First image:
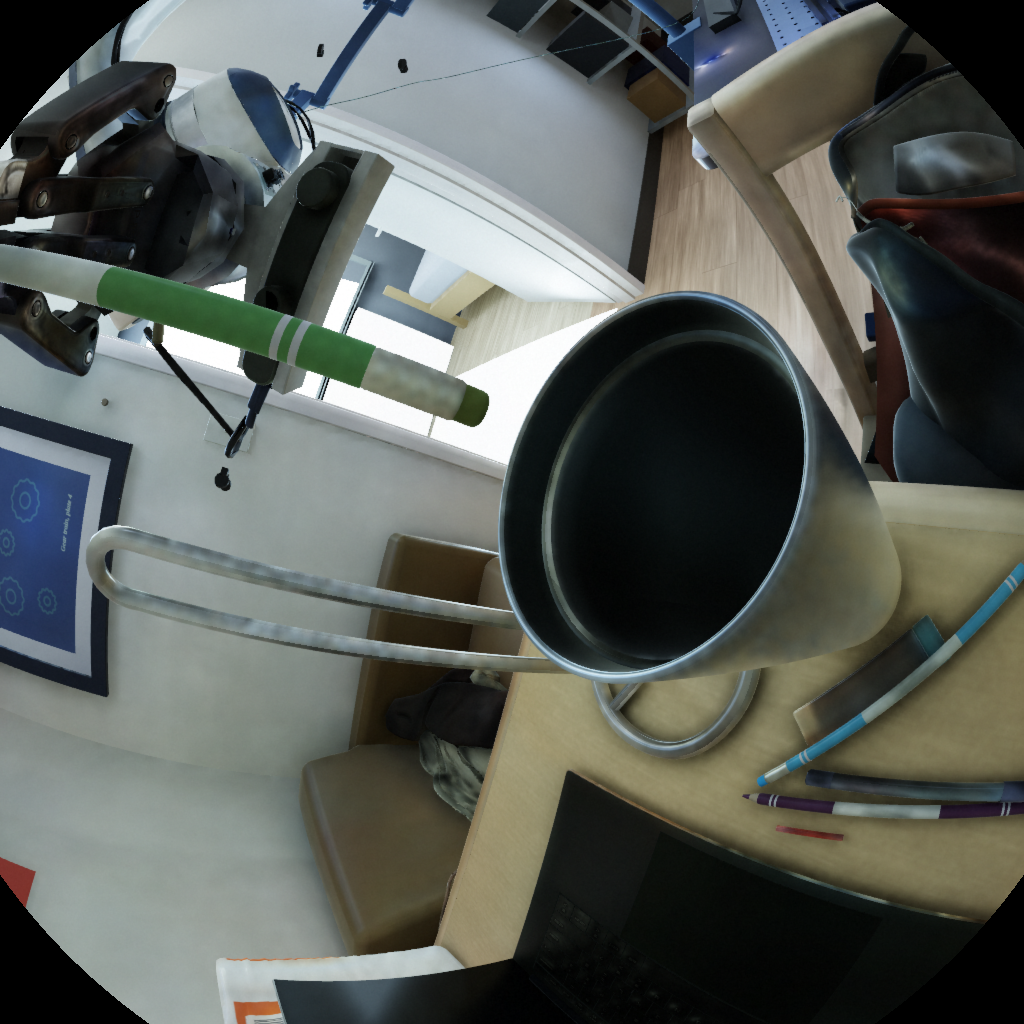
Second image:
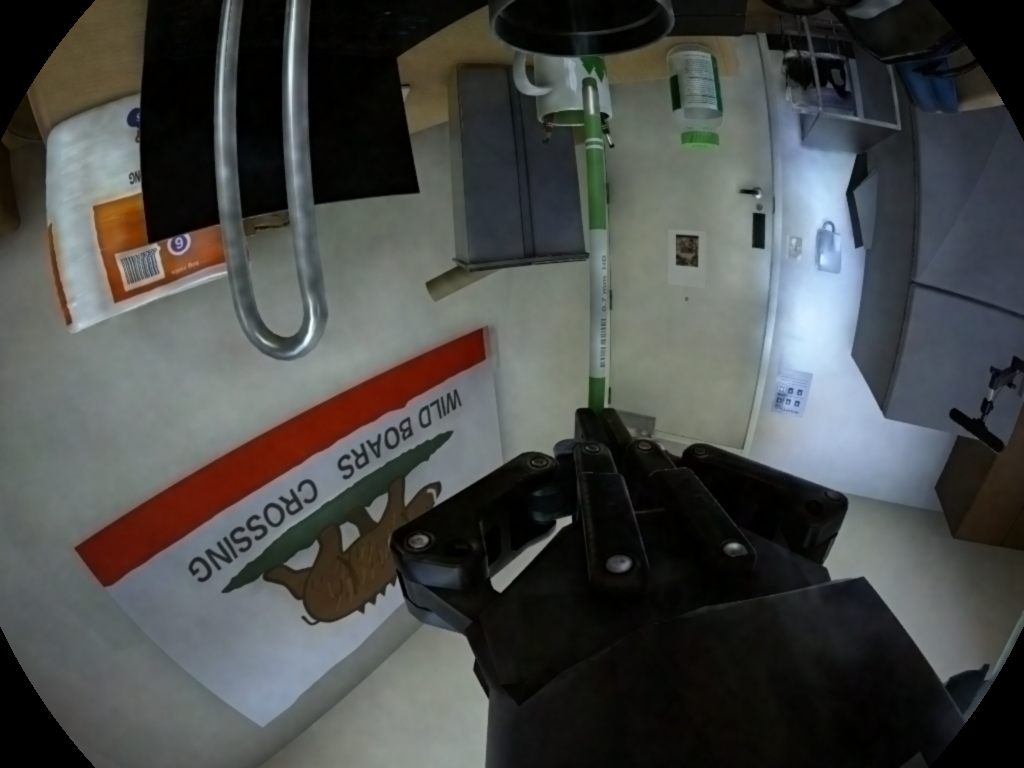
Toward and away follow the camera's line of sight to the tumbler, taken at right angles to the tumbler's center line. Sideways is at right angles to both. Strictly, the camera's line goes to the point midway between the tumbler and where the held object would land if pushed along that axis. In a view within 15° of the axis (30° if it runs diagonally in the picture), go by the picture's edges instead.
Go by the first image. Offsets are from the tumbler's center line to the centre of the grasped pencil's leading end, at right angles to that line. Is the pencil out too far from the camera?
Yes

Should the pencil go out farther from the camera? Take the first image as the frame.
No

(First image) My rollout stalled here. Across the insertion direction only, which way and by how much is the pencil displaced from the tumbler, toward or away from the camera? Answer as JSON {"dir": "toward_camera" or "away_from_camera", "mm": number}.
{"dir": "away_from_camera", "mm": 1.5}

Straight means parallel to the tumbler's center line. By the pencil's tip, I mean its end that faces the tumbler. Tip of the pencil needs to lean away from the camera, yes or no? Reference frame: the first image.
Yes
